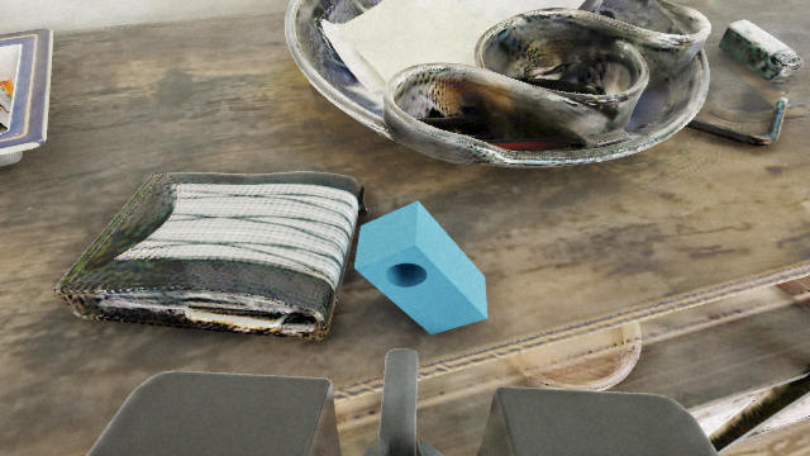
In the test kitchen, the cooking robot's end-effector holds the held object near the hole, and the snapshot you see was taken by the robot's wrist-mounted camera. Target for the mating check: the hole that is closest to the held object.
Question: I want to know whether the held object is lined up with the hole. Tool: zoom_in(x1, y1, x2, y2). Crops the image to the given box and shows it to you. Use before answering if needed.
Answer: zoom_in(220, 126, 550, 456)
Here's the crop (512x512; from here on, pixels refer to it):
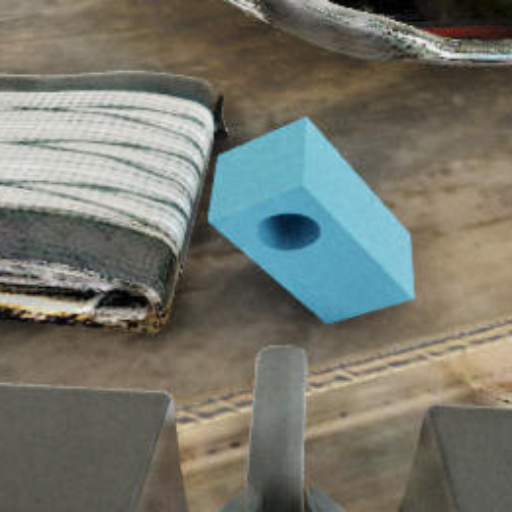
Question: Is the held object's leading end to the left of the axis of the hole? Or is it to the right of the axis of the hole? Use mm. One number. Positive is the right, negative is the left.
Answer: 0
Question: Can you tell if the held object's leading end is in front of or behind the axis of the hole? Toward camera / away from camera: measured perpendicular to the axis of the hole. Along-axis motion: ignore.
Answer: Behind
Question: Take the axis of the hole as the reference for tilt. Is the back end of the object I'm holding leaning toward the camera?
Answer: No.
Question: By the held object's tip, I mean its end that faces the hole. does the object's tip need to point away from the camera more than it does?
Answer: yes
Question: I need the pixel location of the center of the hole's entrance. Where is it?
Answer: (288, 232)
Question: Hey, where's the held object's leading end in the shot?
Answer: (282, 350)
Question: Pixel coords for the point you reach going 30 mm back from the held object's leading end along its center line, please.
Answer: (273, 493)
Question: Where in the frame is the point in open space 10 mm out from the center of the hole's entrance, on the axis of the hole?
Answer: (285, 266)
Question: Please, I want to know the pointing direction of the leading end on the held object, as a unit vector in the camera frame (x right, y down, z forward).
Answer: [0.05, -0.83, 0.55]
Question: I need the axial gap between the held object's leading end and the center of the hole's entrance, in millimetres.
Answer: 28 mm
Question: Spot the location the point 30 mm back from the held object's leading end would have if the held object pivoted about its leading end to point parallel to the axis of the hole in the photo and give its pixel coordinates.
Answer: (273, 487)
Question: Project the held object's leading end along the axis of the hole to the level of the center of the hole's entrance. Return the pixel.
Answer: (288, 248)
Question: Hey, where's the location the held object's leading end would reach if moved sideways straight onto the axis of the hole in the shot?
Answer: (281, 335)
